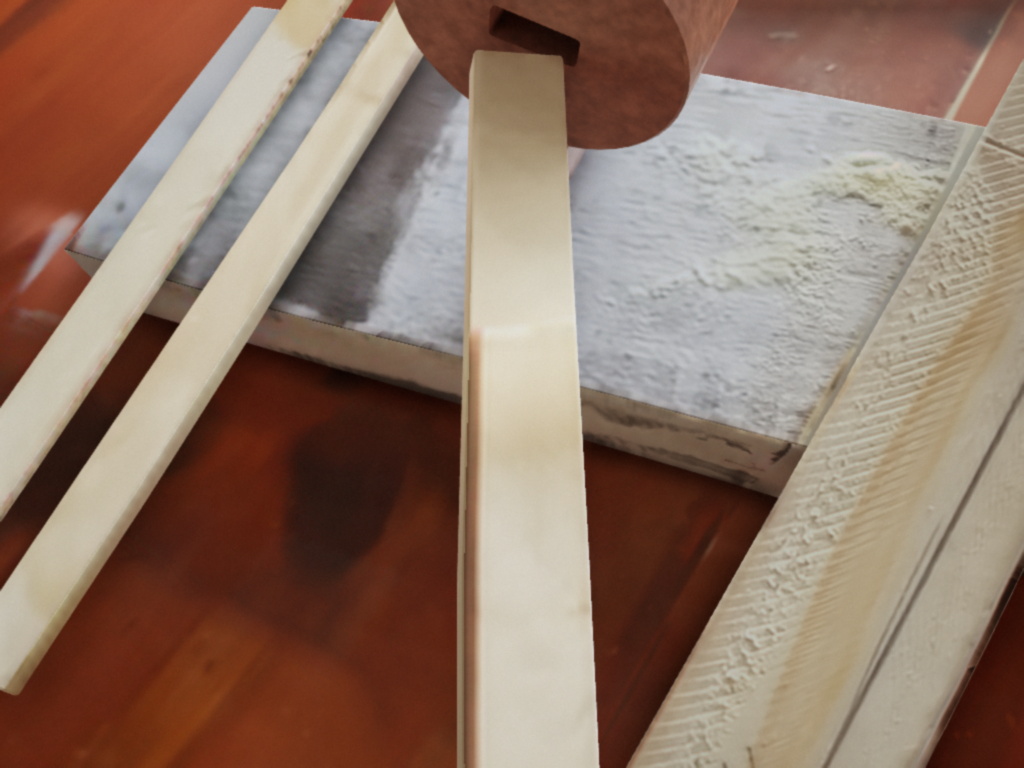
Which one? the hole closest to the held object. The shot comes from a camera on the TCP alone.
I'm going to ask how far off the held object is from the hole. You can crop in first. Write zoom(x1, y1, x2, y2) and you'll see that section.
zoom(280, 0, 710, 430)
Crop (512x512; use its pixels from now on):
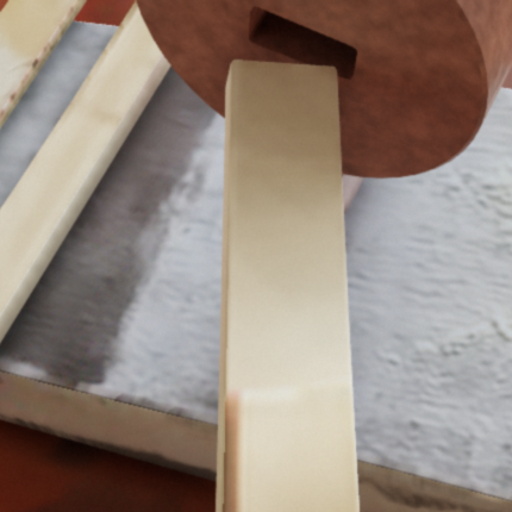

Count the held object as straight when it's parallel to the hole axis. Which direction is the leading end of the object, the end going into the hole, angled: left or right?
left

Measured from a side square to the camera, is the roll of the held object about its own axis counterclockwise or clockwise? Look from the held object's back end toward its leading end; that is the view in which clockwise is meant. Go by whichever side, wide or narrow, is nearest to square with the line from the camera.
clockwise
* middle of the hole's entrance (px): (301, 44)
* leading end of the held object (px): (281, 73)
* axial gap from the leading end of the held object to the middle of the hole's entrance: 6.7 mm

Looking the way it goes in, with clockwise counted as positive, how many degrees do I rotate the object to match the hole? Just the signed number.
-5.6

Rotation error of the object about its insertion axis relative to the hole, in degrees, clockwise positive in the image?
+5.6
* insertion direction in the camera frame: [0.43, -0.83, 0.36]
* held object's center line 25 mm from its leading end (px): (283, 207)

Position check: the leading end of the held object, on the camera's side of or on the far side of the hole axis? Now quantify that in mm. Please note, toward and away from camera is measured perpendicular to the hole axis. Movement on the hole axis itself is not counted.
0.3 mm to the camera's side
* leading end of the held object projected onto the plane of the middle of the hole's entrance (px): (299, 42)
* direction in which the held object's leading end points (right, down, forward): [-0.01, -0.90, 0.44]

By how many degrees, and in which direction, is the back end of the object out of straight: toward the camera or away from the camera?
12.2°, toward the camera
